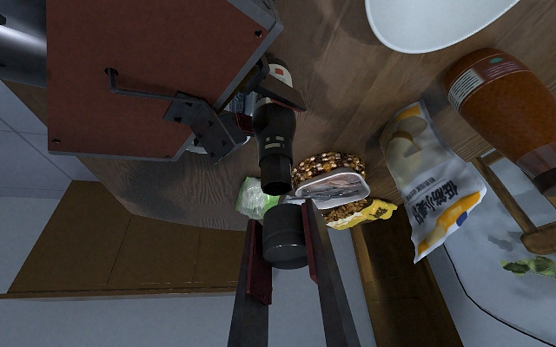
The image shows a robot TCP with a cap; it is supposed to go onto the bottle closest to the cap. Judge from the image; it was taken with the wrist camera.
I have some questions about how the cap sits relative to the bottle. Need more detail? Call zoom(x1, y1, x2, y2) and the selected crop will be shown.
zoom(220, 130, 390, 300)
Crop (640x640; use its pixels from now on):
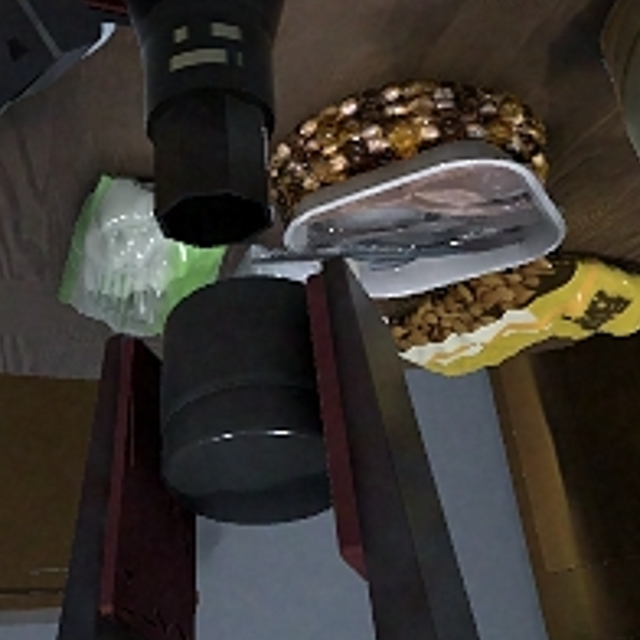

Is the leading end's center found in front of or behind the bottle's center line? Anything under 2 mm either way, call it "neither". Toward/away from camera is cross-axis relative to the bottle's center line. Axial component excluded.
In front

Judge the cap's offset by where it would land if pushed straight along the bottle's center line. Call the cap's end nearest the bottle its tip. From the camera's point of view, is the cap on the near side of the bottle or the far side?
The near side.

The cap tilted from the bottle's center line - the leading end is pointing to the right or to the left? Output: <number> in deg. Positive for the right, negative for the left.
0

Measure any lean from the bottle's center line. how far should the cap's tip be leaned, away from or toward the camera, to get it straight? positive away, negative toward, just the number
-15°

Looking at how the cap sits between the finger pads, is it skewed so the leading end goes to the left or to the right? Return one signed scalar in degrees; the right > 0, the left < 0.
0
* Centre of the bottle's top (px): (215, 221)
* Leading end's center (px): (253, 333)
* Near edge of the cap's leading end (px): (252, 275)
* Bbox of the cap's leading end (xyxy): [163, 275, 343, 383]
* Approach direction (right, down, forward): [-0.04, -0.84, 0.55]
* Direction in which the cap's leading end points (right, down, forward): [-0.02, -0.67, 0.74]
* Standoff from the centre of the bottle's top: 30.6 mm
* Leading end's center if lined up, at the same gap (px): (220, 363)
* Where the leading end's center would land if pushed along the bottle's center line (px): (243, 182)
